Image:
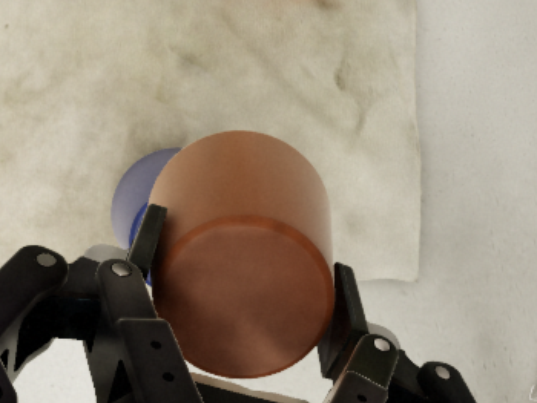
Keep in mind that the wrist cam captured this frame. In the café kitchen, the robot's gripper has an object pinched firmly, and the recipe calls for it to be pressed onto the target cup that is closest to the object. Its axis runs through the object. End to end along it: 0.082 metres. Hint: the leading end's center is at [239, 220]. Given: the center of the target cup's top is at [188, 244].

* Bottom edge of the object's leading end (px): [240, 303]
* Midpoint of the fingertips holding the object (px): [244, 253]
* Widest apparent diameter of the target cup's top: 116 px
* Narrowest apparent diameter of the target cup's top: 111 px
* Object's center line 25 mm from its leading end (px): [240, 240]
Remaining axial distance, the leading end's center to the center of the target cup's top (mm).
Unclear from nearly end-on: roughly 0 to 23 mm. A side view would help.
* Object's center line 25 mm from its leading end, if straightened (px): [250, 232]
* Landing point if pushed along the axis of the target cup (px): [233, 214]
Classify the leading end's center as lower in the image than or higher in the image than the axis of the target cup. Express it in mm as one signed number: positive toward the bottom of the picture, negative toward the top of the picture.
-13.0
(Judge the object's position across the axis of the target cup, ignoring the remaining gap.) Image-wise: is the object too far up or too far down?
Too far up
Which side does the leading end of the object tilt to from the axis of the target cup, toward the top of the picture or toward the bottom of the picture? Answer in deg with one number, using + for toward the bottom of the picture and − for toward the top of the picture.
-6
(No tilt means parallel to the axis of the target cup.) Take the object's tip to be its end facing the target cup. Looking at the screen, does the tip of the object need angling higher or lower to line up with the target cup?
Lower
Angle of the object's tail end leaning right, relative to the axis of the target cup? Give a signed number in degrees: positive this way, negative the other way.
-9
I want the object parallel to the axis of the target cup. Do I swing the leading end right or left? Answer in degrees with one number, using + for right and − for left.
-9
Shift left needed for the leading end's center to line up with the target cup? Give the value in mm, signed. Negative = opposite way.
20.6
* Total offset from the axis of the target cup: 24.4 mm
